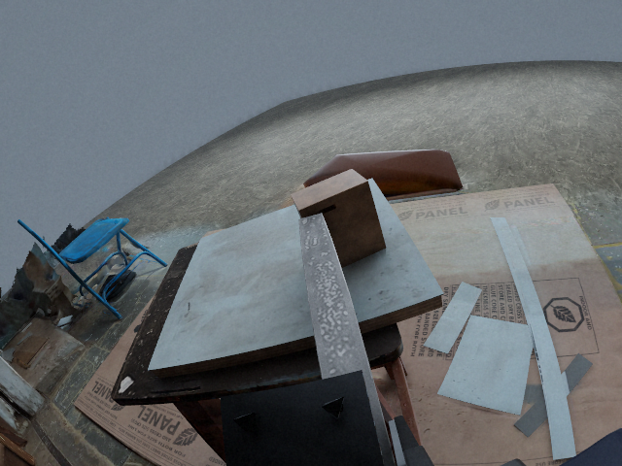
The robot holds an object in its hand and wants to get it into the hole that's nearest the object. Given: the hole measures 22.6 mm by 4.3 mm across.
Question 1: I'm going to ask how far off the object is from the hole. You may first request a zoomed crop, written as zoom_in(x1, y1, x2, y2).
zoom_in(260, 190, 370, 300)
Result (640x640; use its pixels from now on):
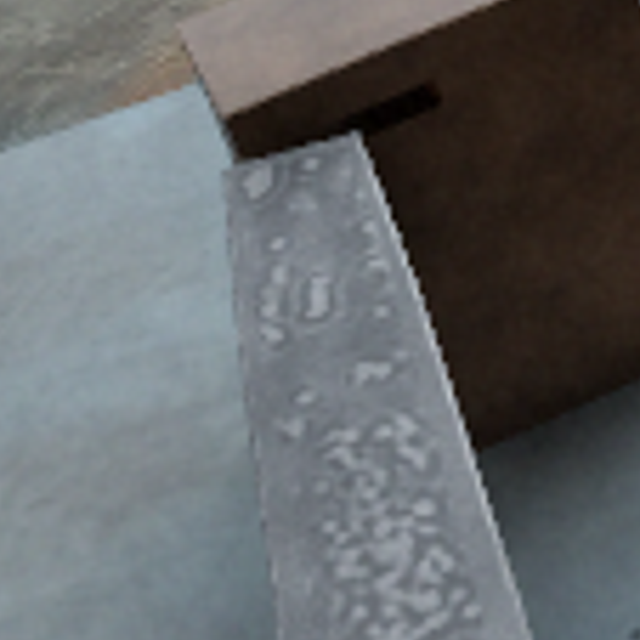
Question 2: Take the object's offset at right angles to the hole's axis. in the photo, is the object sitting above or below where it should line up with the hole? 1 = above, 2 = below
2
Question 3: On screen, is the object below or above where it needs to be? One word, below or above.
below
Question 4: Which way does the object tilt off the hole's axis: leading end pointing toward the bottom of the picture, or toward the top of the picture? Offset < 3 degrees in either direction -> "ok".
up
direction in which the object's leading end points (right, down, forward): [-0.16, -0.69, 0.70]
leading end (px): (292, 158)
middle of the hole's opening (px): (366, 123)
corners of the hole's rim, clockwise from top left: (287, 142), (435, 78), (444, 104), (297, 167)
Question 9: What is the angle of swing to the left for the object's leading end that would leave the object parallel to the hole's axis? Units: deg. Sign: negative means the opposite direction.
3
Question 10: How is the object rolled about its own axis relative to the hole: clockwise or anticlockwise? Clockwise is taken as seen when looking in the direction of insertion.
clockwise
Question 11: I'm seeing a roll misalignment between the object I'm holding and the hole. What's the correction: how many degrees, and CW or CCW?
4° CCW
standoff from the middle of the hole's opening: 3 mm
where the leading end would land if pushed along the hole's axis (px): (286, 148)
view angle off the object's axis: 42 degrees
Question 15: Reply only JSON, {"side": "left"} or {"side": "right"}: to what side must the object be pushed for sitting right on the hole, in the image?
{"side": "right"}
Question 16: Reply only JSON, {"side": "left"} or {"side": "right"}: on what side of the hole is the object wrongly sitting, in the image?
{"side": "left"}
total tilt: 18 degrees
